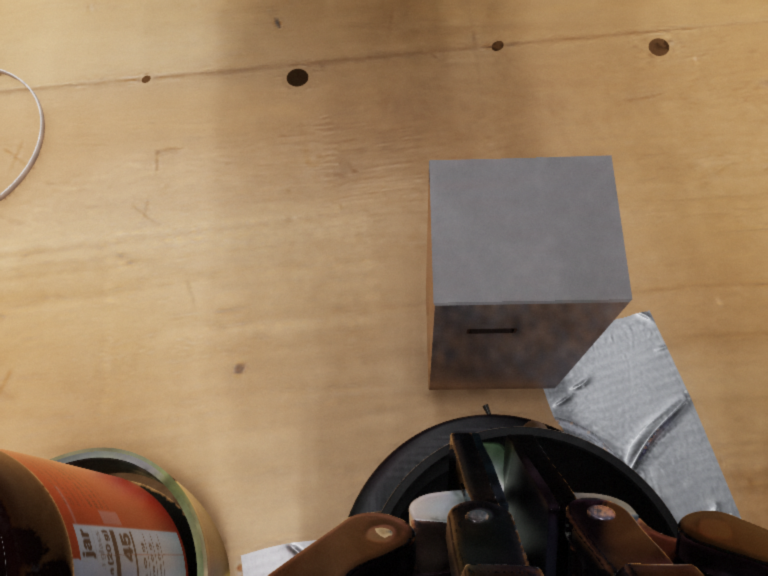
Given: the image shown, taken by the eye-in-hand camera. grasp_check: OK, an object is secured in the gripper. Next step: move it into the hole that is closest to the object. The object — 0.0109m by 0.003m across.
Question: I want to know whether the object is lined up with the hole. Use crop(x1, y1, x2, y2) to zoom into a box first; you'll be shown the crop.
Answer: crop(380, 280, 580, 480)
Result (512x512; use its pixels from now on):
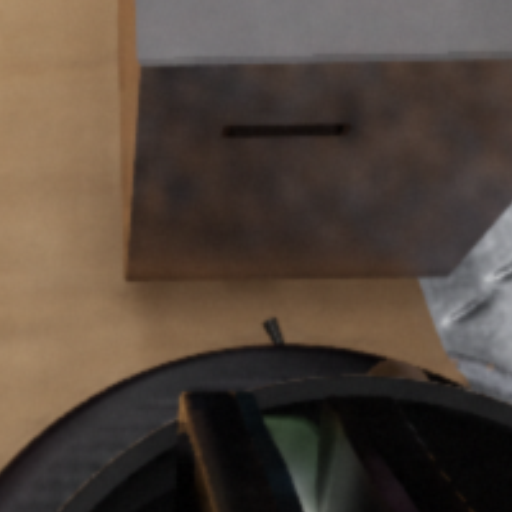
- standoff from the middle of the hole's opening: 27.9 mm
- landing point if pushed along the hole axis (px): (258, 146)
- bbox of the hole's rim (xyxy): [228, 124, 345, 136]
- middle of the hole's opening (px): (285, 130)
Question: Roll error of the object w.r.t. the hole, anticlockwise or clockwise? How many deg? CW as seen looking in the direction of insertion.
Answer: clockwise, 3°
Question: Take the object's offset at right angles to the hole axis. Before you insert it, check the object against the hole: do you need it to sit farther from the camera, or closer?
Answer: Closer
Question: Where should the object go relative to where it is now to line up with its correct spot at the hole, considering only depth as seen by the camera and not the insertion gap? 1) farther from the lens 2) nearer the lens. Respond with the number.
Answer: 2
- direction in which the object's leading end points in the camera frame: [0.00, -0.98, 0.22]
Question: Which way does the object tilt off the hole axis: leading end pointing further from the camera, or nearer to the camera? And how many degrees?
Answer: nearer, 8°
